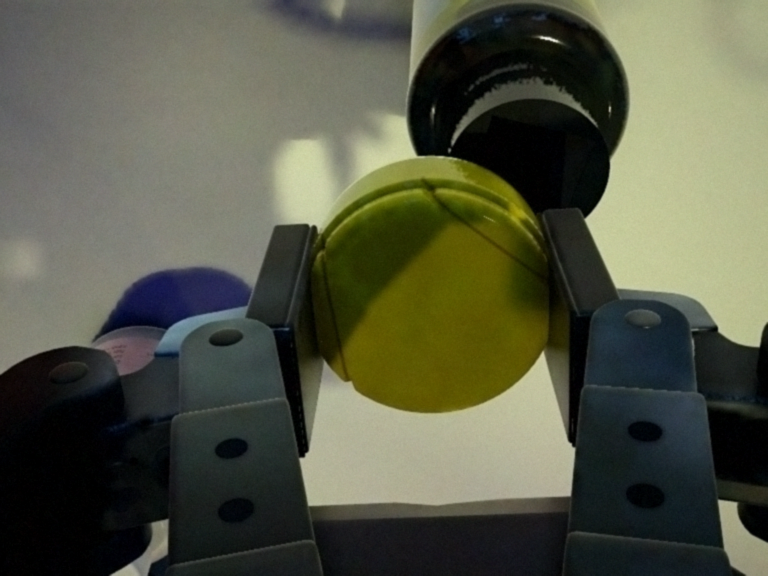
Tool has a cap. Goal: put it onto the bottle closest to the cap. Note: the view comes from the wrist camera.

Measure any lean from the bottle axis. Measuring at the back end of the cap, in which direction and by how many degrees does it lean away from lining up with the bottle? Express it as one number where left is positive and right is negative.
-2°

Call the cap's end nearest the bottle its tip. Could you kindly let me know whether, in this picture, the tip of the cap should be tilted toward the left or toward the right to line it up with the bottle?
The tip should be tilted toward the right.

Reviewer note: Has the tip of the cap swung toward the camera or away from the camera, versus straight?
The tip has swung 9° away from the camera.

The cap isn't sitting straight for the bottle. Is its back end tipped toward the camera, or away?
Toward
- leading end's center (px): [429, 266]
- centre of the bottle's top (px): [527, 174]
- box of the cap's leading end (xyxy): [314, 156, 545, 363]
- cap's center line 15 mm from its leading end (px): [430, 307]
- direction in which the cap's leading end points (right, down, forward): [0.04, -0.45, 0.89]
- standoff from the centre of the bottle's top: 32.2 mm
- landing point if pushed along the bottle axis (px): [430, 175]
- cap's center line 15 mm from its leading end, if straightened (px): [429, 319]
